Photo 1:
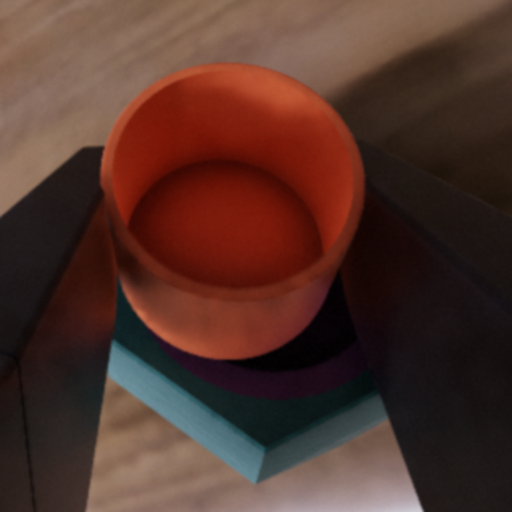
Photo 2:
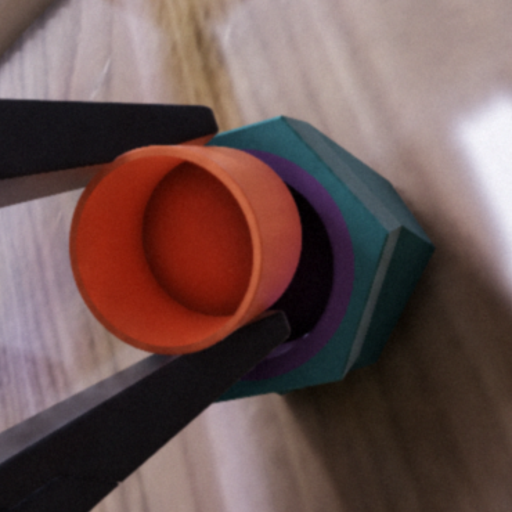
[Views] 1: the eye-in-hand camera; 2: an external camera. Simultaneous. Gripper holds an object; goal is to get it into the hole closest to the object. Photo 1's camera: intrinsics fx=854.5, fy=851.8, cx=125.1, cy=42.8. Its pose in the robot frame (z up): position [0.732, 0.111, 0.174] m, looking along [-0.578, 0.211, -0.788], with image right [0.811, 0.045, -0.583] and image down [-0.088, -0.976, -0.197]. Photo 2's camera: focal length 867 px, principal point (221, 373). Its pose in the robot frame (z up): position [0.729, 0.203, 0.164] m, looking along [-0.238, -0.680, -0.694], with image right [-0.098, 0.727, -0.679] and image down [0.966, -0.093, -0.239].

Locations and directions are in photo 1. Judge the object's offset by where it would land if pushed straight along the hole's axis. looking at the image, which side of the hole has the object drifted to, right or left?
left
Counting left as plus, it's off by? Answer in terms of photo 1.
6 mm
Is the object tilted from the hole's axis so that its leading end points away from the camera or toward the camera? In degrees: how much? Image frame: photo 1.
away, 2°
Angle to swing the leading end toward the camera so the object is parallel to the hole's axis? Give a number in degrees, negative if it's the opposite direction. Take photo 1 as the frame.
2
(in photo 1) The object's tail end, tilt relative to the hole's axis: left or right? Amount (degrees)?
right, 1°
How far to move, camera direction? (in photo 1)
2 mm away from the camera.
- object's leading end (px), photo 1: (222, 252)
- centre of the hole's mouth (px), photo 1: (265, 250)
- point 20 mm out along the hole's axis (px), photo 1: (276, 182)
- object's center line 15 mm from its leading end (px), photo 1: (227, 207)
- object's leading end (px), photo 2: (219, 236)
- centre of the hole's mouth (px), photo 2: (238, 268)
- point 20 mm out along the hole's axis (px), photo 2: (201, 282)
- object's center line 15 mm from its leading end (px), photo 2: (187, 245)
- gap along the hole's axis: 0.002 m
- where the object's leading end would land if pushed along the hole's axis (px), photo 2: (221, 235)
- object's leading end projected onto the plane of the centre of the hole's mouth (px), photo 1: (222, 257)
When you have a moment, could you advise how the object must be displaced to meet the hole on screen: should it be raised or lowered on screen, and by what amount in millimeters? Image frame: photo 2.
Lowered, 6 mm
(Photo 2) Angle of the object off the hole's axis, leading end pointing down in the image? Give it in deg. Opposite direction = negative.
-1
